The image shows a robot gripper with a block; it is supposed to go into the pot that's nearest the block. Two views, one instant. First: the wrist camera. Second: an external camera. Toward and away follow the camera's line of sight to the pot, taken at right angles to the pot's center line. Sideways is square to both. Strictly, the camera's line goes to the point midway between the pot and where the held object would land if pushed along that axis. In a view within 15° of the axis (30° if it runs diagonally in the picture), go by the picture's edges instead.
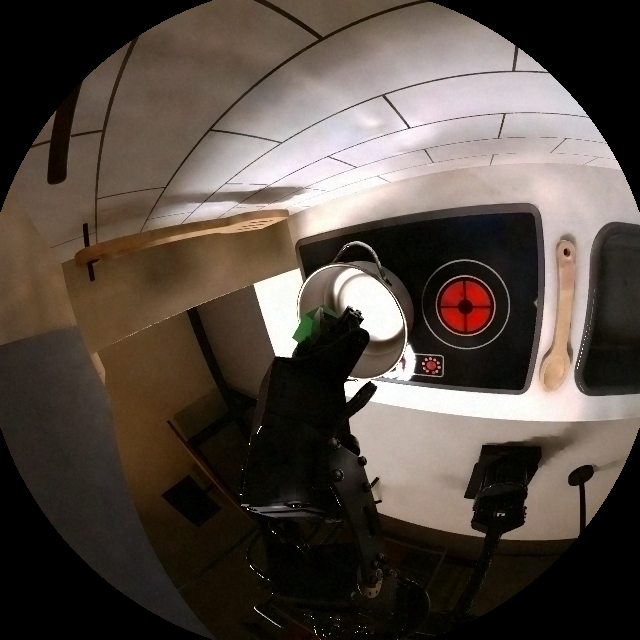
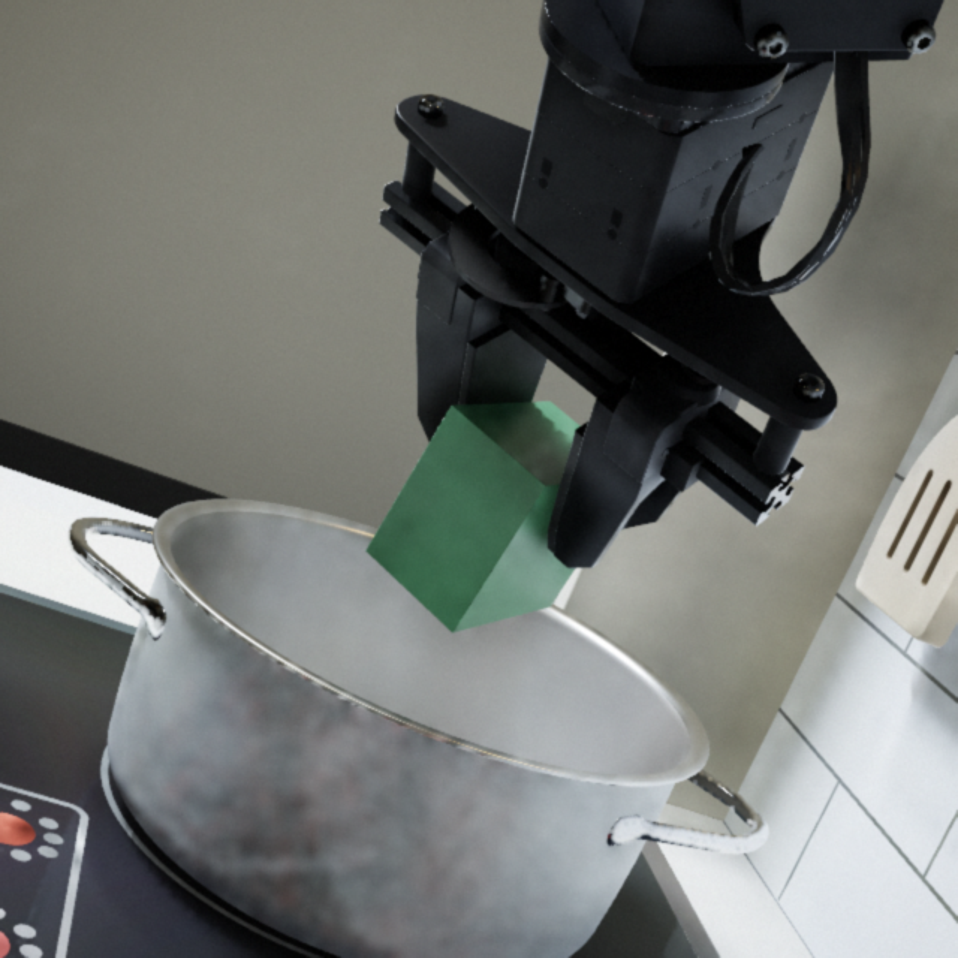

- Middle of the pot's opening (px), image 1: [345, 326]
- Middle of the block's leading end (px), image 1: [333, 326]
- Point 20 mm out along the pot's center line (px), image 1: [334, 335]
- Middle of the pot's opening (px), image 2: [437, 625]
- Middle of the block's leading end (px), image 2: [460, 580]
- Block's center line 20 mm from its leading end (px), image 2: [508, 504]
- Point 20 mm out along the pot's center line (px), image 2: [474, 537]
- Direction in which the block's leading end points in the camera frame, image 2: [-0.49, 0.79, 0.37]
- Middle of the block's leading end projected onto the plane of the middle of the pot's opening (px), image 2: [445, 616]
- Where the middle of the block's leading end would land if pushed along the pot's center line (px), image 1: [337, 323]

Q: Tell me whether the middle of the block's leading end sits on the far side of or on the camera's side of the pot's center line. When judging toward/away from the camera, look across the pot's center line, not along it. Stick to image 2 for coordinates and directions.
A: Far side

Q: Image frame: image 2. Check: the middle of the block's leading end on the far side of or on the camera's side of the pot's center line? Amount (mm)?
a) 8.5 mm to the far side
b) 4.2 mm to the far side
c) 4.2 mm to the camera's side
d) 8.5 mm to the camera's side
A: a

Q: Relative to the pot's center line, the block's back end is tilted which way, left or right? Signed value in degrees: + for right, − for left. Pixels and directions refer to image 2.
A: +8

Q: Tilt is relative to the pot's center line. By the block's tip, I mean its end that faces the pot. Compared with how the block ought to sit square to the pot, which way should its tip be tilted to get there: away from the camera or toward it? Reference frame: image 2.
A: Toward it

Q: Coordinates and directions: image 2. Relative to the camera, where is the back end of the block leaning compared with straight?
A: Toward the camera
